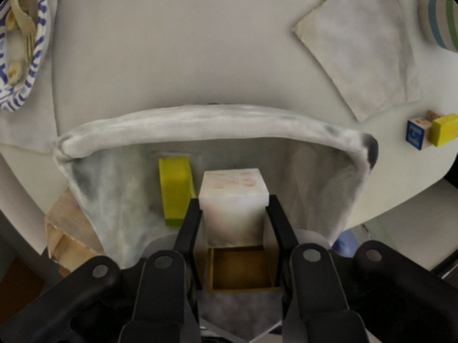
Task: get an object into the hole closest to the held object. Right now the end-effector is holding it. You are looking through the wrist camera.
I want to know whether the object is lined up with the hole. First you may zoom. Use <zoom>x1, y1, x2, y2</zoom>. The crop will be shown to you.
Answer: <zoom>150, 160, 310, 320</zoom>
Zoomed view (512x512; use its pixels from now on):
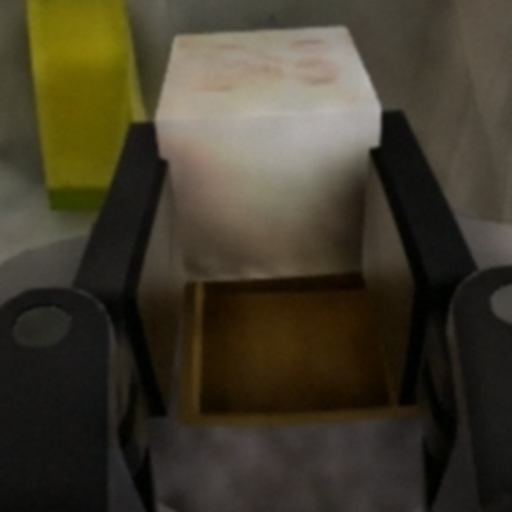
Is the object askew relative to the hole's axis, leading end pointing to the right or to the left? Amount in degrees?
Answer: 4° right
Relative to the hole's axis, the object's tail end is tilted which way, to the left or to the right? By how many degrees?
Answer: 4° left
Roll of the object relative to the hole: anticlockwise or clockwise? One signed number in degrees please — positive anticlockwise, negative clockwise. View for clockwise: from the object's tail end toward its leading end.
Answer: 0
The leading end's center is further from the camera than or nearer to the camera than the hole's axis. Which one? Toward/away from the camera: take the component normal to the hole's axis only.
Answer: further
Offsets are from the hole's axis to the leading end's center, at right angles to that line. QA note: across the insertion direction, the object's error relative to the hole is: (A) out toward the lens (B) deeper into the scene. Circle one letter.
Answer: B
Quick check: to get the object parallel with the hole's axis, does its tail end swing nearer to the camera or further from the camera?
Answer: nearer
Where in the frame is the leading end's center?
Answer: (271, 220)
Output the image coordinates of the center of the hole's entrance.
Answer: (298, 320)
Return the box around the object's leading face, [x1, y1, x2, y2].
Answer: [179, 167, 371, 283]
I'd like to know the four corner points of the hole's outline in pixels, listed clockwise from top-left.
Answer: (198, 243), (383, 238), (416, 403), (190, 414)
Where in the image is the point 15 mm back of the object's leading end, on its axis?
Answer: (267, 144)
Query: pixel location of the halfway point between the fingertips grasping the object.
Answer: (270, 168)
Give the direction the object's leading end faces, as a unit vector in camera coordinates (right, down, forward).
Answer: [0.05, 0.93, 0.37]
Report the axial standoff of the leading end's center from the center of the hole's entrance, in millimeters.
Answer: 11.9
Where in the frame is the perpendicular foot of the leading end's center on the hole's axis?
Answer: (302, 281)
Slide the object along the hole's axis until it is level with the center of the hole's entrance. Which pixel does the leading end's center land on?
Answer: (269, 263)
